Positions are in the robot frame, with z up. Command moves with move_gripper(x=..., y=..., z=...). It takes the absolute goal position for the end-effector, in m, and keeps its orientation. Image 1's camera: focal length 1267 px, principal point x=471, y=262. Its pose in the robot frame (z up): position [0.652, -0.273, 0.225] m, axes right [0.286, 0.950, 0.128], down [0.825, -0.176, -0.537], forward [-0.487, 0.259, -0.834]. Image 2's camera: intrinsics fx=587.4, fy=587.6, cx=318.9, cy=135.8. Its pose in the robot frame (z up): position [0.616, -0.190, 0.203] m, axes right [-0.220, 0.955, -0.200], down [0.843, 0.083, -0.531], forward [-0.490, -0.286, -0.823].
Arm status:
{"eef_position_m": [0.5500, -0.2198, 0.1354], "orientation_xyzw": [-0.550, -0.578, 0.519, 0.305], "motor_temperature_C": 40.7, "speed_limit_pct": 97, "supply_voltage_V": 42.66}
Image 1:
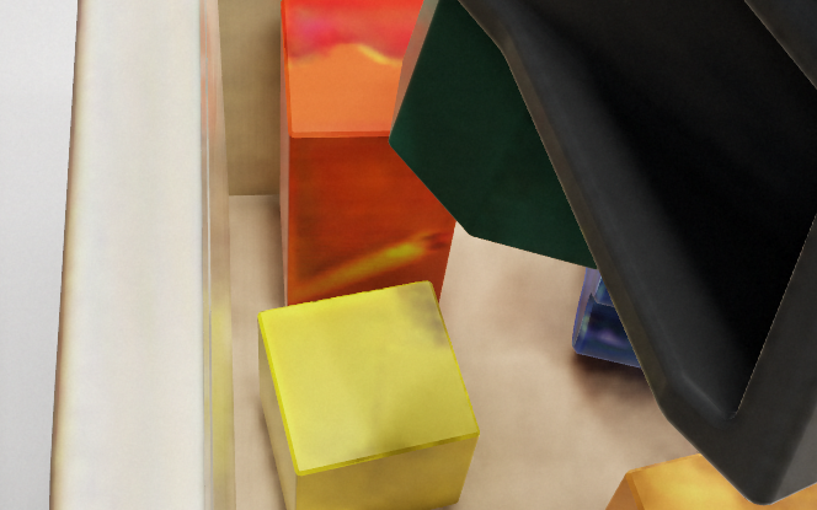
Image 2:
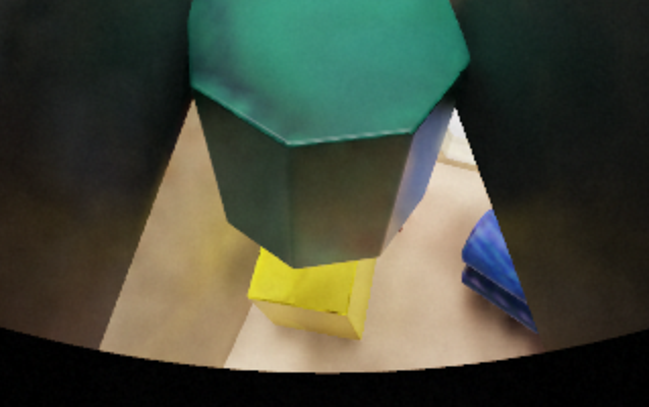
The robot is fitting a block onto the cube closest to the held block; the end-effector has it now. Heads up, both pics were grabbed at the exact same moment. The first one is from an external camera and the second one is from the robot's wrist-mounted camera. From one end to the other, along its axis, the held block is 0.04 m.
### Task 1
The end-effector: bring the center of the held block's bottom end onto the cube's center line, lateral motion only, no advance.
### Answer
move_gripper(x=0.5464, y=-0.2371, z=0.1354)
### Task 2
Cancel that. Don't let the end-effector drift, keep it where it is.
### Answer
move_gripper(x=0.5500, y=-0.2198, z=0.1354)
